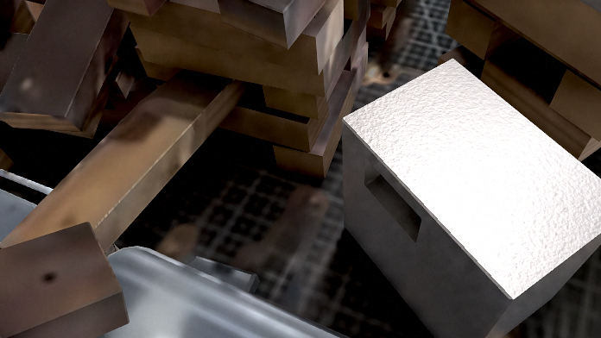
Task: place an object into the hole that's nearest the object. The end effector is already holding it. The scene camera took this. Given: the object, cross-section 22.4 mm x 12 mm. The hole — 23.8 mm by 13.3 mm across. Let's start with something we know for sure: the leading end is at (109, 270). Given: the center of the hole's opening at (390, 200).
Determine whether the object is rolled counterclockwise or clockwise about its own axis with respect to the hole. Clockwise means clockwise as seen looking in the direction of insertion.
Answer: counterclockwise
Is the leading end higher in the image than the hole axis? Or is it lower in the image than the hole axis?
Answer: higher
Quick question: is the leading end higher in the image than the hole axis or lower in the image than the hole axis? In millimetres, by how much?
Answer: higher, 20.2 mm
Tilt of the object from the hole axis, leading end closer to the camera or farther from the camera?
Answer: farther
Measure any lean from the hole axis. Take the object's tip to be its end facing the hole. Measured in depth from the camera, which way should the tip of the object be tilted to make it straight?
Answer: Toward the camera
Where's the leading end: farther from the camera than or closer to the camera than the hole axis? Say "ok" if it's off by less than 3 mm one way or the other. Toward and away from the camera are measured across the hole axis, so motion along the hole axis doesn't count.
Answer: closer
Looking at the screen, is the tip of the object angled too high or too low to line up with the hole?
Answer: Too low
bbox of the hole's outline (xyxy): [364, 157, 421, 243]
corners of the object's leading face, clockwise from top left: (88, 219), (122, 289), (130, 323), (97, 254)
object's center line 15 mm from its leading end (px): (33, 298)
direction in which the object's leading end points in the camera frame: [0.80, -0.30, 0.51]
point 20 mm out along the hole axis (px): (330, 238)
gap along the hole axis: 68.7 mm
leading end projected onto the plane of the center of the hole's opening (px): (359, 130)
